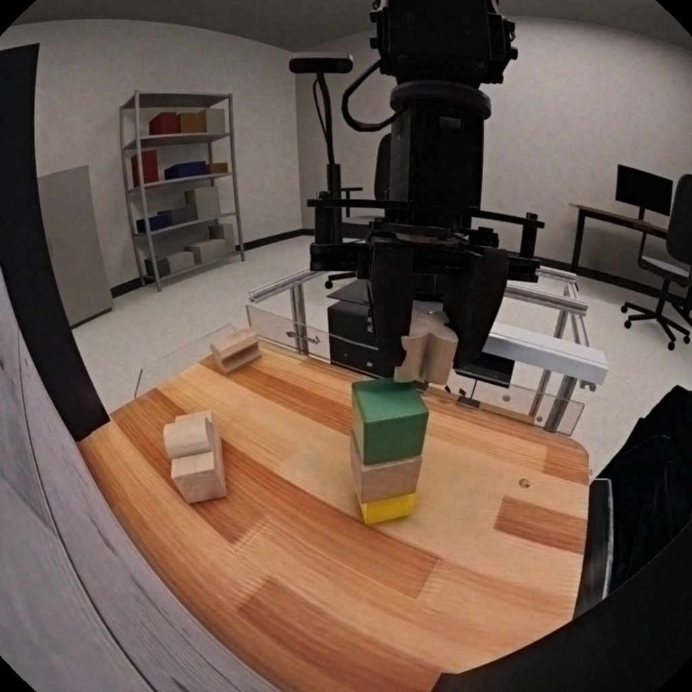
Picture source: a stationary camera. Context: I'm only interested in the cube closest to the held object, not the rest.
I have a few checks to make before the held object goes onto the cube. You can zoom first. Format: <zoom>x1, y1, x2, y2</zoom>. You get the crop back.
<zoom>320, 220, 540, 440</zoom>
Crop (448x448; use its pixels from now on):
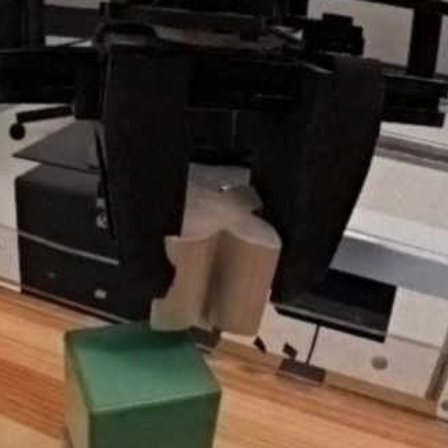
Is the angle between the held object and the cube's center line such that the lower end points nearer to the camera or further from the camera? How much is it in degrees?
further, 7°
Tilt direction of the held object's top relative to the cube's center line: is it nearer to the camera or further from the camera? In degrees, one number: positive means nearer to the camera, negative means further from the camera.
7
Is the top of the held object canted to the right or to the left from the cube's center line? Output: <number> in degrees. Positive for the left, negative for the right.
-4
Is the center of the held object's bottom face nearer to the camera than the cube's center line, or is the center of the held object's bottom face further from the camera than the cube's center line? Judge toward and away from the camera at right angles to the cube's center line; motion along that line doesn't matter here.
further
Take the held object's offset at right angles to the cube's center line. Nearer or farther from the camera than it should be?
farther
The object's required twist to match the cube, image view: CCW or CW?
CCW
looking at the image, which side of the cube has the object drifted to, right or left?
right
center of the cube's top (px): [139, 358]
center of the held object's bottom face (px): [202, 299]
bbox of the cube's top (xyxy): [62, 313, 225, 412]
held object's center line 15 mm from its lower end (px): [212, 246]
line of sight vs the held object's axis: 51°
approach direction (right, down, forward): [0.03, 0.88, 0.48]
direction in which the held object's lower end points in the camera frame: [-0.01, 0.81, 0.59]
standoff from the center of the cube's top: 6.6 mm
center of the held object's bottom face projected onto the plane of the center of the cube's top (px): [199, 323]
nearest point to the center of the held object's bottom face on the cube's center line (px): [141, 333]
